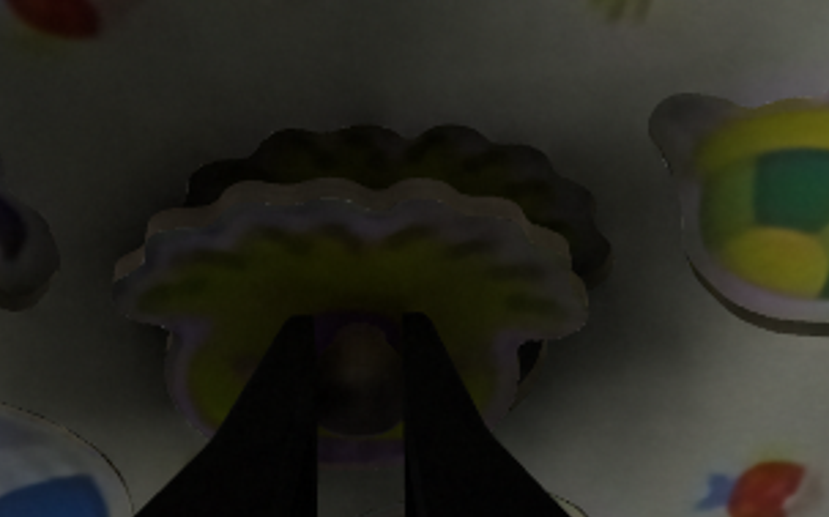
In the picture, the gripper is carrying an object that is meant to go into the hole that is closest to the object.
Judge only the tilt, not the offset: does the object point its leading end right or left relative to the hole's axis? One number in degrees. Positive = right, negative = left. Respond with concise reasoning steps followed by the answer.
Leading end at (353, 318)
10 mm back along its center line: (352, 380)
If it were straight, that would be at (352, 370)
The difference has a component of 0.5 px left
At about 8.05 px/mm, that's 0.5 / 8.05 = 0.1 mm
Its tail end leans asin(0.1 / 10) = 1° that way, so its leading end points right
Final answer: 1

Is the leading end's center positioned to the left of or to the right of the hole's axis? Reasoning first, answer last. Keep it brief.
Leading end at (353, 318), hole at (383, 288)
Gap along the axis ≈ 7.0 mm
Pushed straight in, it lands at (353, 285)
Its miss has a component of 29.9 px left
Scale that way ≈ 7.46 px/mm
Offset = 29.9 / 7.46 = 4.0 mm
Final answer: Left

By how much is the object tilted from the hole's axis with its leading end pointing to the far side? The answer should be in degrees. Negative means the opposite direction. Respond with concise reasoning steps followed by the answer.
Leading end at (353, 318)
10 mm back along its center line: (352, 380)
If it were straight, that would be at (352, 370)
The difference has a component of 11.0 px to the far side
At about 5.95 px/mm, that's 11.0 / 5.95 = 1.8 mm
Its tail end leans asin(1.8 / 10) = 10° that way, so its leading end points to the near side
Final answer: -10

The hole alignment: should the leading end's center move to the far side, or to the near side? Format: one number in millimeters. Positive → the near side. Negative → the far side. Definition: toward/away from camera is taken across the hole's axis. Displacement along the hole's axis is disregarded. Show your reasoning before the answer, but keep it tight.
Leading end at (353, 318), hole at (383, 288)
Gap along the axis ≈ 7.0 mm
Pushed straight in, it lands at (353, 285)
Its miss has a component of 3.2 px to the near side
Scale that way ≈ 5.79 px/mm
Offset = 3.2 / 5.79 = 0.6 mm
Final answer: -0.6
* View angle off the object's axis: 51°
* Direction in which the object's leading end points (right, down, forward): [-0.09, -0.72, 0.69]
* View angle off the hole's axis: 39°
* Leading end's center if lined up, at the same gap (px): (383, 321)
